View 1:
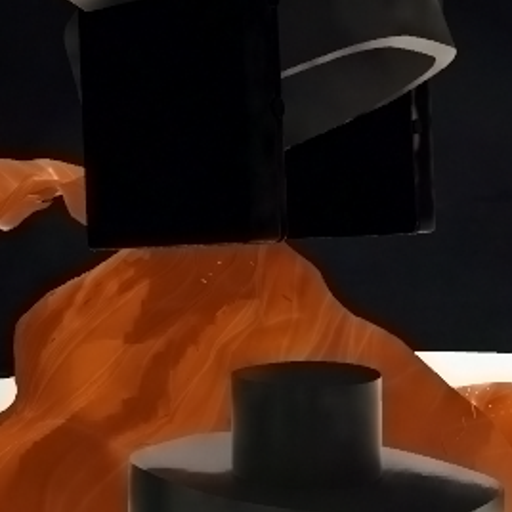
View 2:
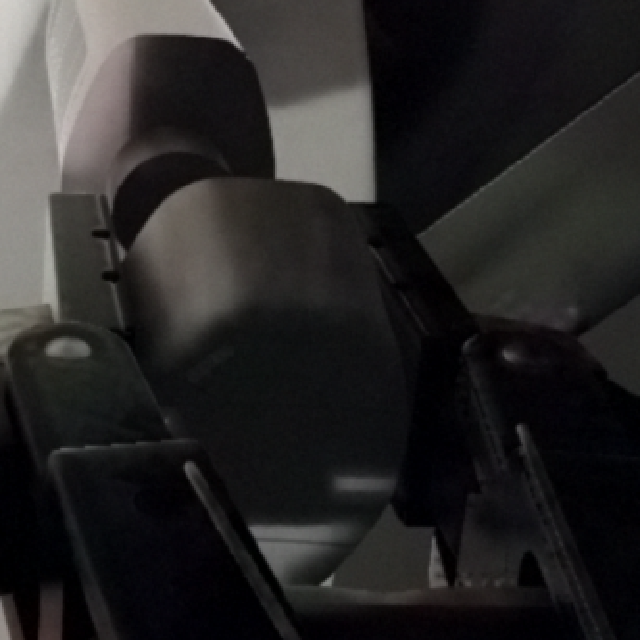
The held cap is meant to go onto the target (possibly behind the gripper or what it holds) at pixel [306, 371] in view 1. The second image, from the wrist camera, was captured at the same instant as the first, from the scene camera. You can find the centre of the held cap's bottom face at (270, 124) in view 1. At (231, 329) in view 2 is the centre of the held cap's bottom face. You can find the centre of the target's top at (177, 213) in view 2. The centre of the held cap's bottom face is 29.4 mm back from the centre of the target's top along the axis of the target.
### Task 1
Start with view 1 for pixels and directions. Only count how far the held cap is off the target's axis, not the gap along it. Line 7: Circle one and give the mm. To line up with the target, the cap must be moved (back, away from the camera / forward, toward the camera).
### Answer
Back, away from the camera, 0.8 mm
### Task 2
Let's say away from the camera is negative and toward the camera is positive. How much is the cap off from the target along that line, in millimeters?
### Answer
+0.8 mm
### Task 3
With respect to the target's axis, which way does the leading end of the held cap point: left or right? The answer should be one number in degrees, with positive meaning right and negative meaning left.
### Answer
+17
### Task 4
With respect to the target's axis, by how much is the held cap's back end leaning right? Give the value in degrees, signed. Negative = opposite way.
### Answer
-17
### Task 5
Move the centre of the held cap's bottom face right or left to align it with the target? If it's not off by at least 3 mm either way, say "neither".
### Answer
Right
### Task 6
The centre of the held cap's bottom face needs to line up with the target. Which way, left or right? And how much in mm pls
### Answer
Right, 4.3 mm
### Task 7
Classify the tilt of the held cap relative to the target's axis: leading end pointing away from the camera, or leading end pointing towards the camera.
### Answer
Towards
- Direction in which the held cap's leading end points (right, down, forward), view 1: [0.28, 0.94, -0.18]
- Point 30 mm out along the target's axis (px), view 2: (208, 305)
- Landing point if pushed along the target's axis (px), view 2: (197, 236)
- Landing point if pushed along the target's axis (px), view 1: (270, 372)
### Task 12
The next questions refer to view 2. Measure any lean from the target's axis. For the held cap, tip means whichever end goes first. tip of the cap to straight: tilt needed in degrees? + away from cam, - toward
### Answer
+19°
